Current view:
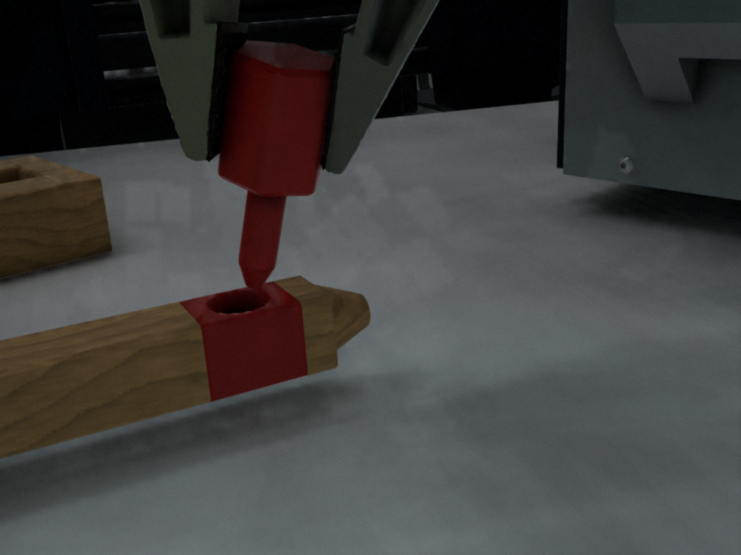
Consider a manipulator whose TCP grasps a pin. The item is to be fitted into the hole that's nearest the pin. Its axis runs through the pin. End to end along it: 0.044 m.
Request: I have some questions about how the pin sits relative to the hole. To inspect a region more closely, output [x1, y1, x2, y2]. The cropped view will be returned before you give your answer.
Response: [140, 130, 380, 370]
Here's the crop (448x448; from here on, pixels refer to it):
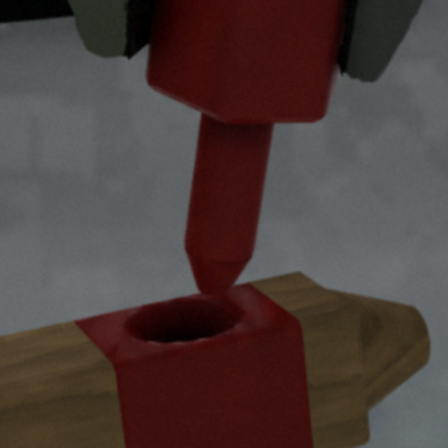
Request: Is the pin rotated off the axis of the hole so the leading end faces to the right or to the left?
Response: Left
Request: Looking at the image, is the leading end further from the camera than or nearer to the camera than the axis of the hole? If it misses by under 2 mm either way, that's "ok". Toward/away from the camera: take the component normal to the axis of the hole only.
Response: Nearer
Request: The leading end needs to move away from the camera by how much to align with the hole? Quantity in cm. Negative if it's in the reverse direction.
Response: 0.6
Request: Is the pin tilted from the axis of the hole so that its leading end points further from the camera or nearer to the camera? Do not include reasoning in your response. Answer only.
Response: Further
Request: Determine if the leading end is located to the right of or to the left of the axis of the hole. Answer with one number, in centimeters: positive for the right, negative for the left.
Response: 0.3
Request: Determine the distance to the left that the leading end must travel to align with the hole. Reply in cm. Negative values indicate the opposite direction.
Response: 0.3
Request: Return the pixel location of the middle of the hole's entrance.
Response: (184, 320)
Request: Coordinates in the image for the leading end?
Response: (212, 290)
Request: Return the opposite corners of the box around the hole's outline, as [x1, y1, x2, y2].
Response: [129, 301, 238, 340]
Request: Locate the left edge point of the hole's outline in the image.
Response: (128, 326)
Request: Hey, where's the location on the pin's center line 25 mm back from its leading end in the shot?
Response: (246, 60)
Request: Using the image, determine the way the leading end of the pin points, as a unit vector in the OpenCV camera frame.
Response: [-0.19, 0.87, 0.46]
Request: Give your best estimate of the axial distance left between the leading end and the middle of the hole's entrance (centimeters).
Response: 0.5 cm
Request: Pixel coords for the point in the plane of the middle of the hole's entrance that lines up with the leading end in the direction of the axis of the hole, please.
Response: (217, 337)
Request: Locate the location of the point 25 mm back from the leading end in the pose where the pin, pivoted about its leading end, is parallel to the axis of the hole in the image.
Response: (185, 45)
